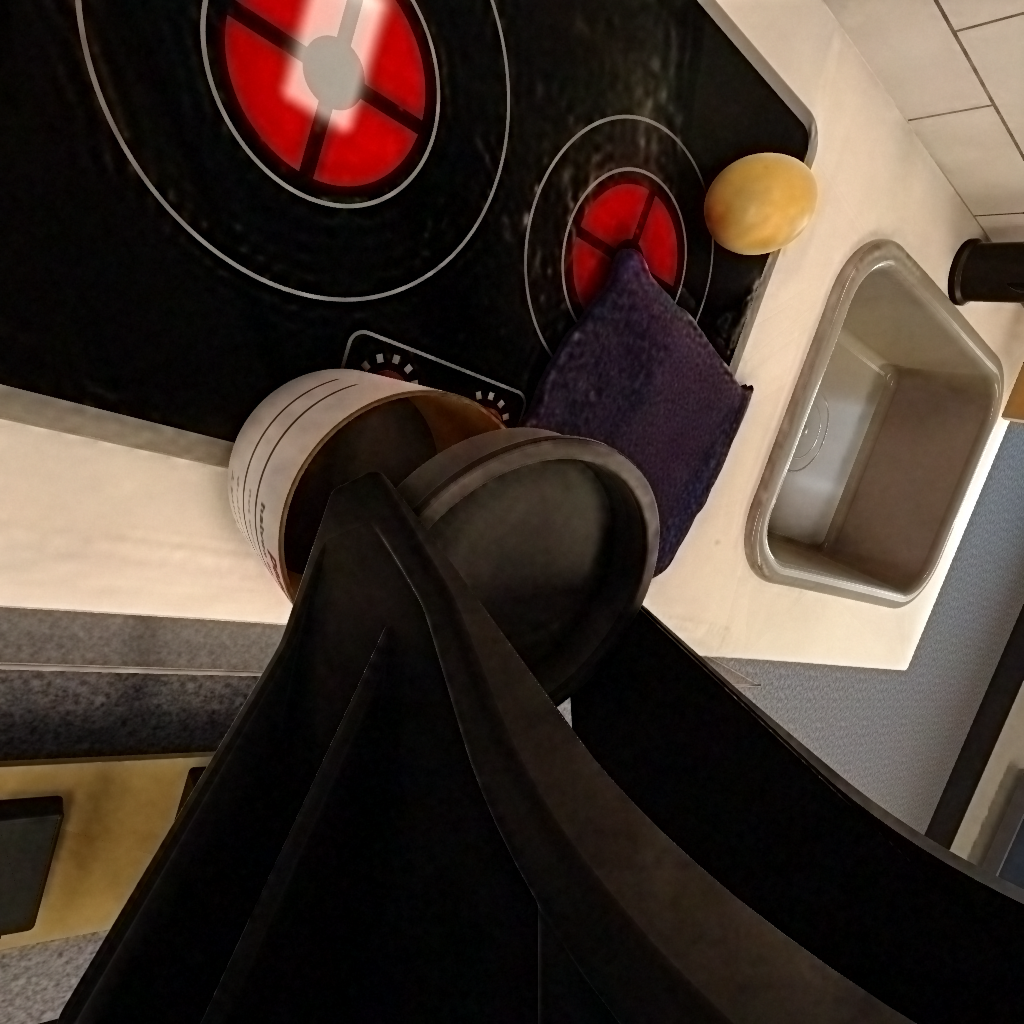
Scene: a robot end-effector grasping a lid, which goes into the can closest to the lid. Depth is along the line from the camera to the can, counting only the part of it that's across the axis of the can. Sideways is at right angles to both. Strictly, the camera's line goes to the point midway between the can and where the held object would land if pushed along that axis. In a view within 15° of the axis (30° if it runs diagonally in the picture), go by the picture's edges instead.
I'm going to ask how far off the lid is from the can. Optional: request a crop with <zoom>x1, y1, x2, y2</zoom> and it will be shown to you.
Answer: <zoom>150, 330, 640, 820</zoom>
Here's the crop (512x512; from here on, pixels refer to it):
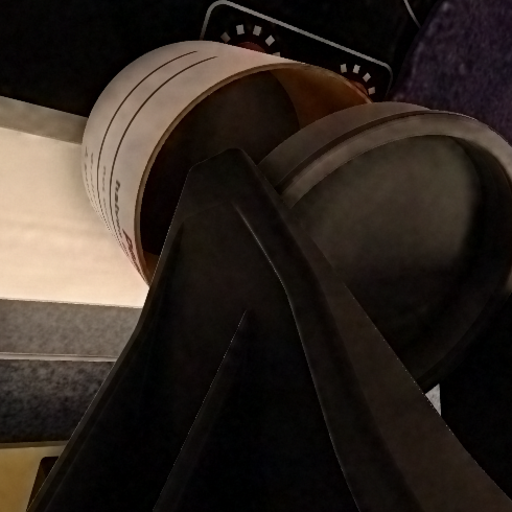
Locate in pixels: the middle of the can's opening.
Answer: (281, 208)
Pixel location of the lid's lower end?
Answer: (355, 253)
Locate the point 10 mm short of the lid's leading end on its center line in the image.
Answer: (384, 281)
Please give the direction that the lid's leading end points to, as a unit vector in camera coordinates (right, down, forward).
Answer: [-0.53, -0.44, 0.72]
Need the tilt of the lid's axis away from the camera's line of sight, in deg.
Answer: 46°
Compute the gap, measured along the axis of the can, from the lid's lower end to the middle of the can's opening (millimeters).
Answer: 29 mm
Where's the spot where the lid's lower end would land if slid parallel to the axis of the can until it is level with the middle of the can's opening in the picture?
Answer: (283, 207)
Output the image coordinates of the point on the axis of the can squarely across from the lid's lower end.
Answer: (353, 255)
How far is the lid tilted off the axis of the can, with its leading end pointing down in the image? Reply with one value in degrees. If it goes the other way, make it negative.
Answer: -9
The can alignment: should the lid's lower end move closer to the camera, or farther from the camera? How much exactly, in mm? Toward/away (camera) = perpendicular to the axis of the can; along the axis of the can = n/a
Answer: 0 mm
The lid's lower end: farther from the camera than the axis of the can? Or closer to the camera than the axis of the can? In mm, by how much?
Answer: 0 mm
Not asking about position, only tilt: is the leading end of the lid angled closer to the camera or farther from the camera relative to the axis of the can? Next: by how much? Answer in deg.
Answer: closer, 5°
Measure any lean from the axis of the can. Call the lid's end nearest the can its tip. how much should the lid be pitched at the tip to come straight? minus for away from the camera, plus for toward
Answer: -5°
